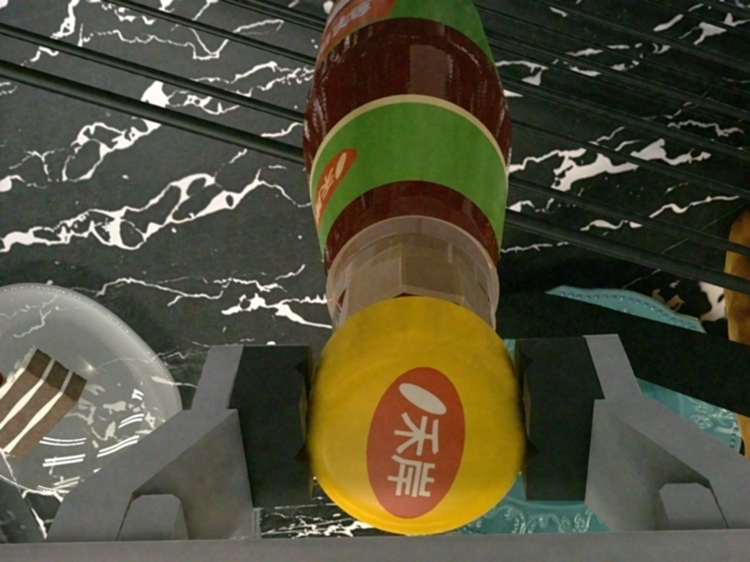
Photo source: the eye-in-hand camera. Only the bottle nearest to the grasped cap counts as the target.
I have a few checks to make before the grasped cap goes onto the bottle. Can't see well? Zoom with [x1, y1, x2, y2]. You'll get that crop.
[250, 130, 620, 500]
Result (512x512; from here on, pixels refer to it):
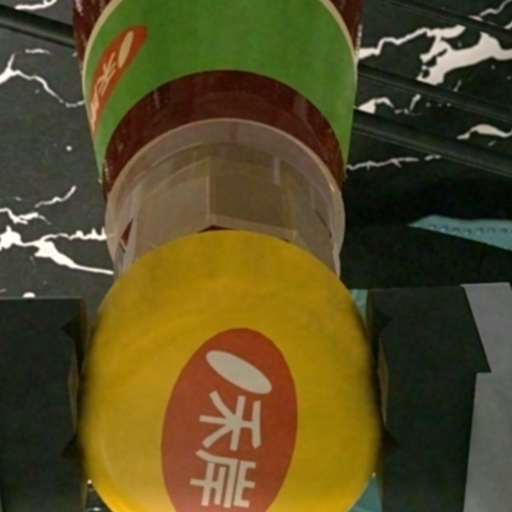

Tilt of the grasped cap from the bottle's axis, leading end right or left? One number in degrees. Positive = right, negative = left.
0

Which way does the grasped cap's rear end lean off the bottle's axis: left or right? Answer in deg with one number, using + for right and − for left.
0

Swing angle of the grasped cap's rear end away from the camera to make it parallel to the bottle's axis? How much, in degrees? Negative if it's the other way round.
+12

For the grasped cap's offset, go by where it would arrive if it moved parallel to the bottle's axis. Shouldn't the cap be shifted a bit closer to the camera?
Yes

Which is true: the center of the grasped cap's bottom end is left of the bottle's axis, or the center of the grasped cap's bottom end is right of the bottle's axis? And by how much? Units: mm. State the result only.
Left, 0.2 mm

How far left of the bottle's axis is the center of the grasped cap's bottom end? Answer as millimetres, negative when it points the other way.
+0.2
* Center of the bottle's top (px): [227, 309]
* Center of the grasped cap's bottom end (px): [227, 361]
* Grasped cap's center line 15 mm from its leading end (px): [229, 426]
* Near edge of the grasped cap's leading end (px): [223, 228]
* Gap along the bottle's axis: 7.3 mm
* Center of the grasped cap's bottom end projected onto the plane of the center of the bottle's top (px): [226, 323]
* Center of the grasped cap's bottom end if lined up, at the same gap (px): [229, 346]
